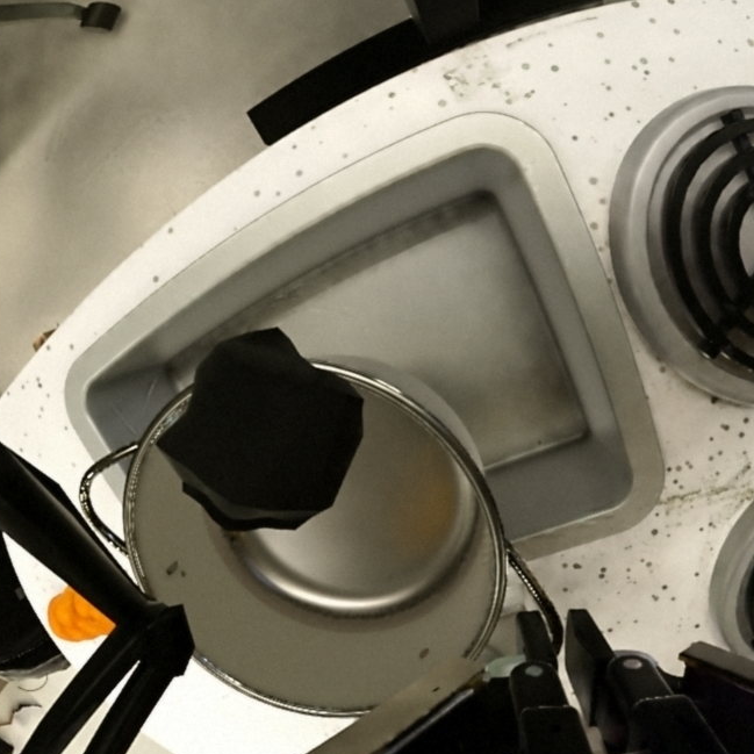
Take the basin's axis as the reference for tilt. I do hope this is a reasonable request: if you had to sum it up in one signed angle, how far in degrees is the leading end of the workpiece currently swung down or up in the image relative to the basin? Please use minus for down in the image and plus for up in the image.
-4°
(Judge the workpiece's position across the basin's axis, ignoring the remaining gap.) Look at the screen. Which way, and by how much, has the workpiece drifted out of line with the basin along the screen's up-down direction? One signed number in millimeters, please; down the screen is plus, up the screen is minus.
+22 mm
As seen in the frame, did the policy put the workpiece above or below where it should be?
Below
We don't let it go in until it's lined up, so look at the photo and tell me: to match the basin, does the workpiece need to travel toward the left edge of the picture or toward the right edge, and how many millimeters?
Toward the left edge, 9 mm
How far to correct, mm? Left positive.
9 mm
